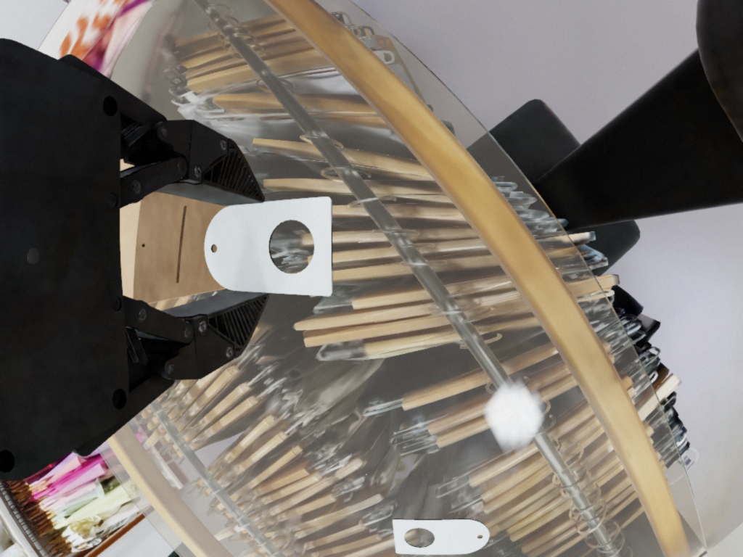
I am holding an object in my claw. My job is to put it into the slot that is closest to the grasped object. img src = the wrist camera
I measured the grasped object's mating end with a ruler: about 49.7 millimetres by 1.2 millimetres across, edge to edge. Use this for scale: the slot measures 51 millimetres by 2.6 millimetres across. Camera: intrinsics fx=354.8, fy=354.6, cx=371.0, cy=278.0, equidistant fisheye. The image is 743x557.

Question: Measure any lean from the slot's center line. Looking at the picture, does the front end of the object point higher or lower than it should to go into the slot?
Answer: lower
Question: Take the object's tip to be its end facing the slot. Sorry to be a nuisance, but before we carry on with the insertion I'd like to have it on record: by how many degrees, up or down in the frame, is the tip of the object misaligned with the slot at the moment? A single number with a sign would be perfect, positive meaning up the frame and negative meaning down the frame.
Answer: -8.2°
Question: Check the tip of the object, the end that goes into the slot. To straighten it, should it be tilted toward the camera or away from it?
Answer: Toward the camera
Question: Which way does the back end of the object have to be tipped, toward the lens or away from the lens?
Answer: Away from the lens
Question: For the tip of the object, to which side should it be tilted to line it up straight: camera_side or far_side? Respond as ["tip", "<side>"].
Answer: ["tip", "camera_side"]
